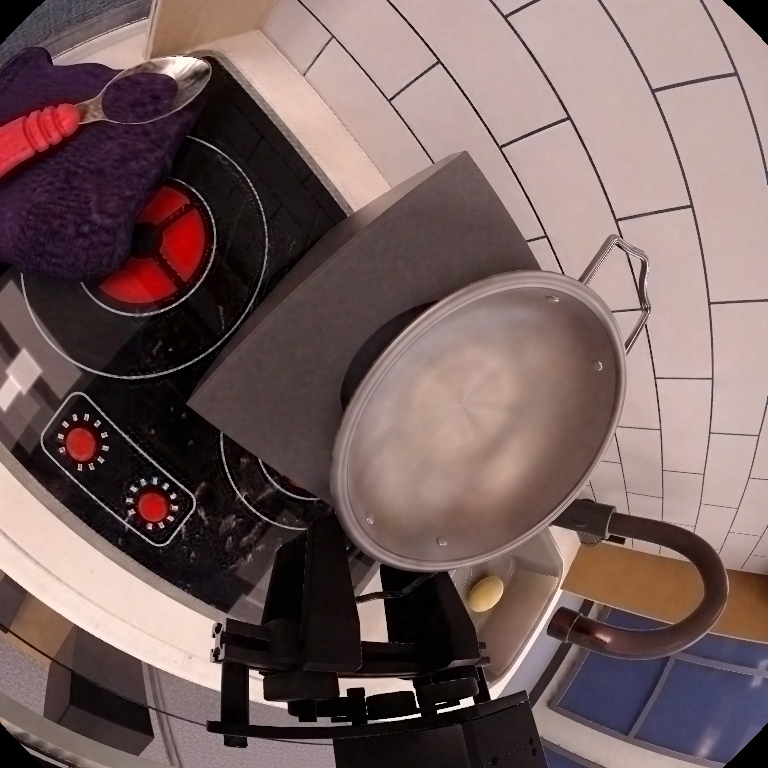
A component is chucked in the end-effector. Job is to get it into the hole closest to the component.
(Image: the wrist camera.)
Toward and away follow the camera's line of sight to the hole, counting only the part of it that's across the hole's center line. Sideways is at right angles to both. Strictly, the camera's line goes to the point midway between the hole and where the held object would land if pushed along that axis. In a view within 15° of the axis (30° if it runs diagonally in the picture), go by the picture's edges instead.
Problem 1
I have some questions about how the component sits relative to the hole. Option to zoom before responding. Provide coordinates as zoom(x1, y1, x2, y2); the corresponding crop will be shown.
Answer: zoom(310, 90, 710, 490)
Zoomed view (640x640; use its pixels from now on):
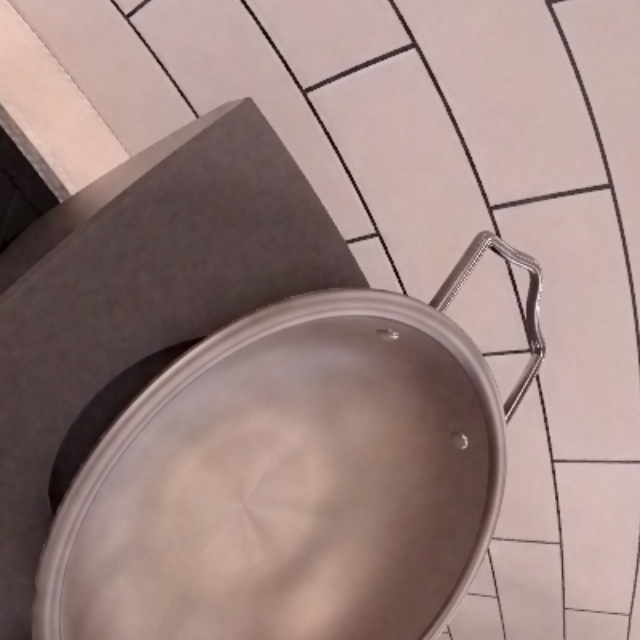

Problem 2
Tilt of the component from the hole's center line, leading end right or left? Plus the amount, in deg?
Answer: Left, 11°

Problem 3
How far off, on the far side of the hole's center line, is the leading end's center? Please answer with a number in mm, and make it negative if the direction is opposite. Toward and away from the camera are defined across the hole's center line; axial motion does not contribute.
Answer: -1

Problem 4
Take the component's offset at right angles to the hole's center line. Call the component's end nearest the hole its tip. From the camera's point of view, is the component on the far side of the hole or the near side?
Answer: The near side

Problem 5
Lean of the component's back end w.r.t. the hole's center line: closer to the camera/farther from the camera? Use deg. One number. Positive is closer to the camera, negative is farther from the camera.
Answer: 1

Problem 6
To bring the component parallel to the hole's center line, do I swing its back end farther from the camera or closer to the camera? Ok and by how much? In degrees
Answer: Farther, 1°

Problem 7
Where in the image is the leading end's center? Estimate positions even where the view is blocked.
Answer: (242, 503)

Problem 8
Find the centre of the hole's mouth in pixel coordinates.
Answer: (221, 498)

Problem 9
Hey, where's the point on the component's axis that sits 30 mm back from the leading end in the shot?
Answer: (320, 580)

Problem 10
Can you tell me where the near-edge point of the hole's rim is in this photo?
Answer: (145, 357)

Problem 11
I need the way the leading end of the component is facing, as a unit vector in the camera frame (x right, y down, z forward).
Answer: [-0.28, -0.40, 0.87]

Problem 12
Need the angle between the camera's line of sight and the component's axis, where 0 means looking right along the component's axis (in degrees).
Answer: 40°

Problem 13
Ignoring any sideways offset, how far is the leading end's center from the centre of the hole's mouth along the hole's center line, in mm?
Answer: 6 mm

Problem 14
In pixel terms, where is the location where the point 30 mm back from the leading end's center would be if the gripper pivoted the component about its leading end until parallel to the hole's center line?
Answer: (292, 600)

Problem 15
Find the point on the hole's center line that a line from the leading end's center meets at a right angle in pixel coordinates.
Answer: (229, 515)

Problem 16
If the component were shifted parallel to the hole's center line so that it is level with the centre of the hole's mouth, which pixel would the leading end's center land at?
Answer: (233, 487)
